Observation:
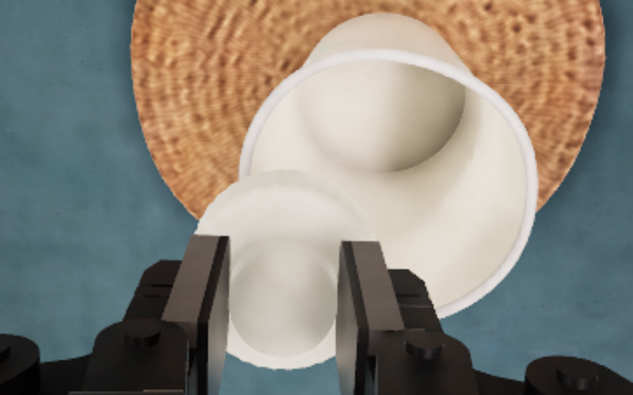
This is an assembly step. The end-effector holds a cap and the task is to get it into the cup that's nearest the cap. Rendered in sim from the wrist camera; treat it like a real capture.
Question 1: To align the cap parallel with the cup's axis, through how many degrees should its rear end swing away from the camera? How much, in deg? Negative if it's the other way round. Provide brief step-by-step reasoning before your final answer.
If it were straight, the cap would be seen about 29° from end-on
It's seen about 17° from end-on
Its rear end leans 29 - 17 = 12° towards the camera, so its leading end points away from the camera
Final answer: 12

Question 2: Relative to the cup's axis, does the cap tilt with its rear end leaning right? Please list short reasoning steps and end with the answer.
Leading end at (284, 259)
30 mm back along its center line: (282, 311)
If it were straight, that would be at (271, 341)
The difference has a component of 10.9 px right
At about 5.7 px/mm, that's 10.9 / 5.7 = 1.9 mm
Its rear end leans asin(1.9 / 30) = 4° that way, so its leading end points left
Final answer: yes
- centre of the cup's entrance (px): (384, 196)
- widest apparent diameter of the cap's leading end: 186 px
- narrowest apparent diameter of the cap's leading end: 178 px
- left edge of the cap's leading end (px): (190, 256)
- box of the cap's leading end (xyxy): [191, 168, 377, 347]
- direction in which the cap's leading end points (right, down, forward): [0.01, -0.18, 0.98]
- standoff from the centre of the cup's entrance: 34.7 mm
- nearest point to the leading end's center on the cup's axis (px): (389, 265)
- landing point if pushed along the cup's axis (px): (295, 191)
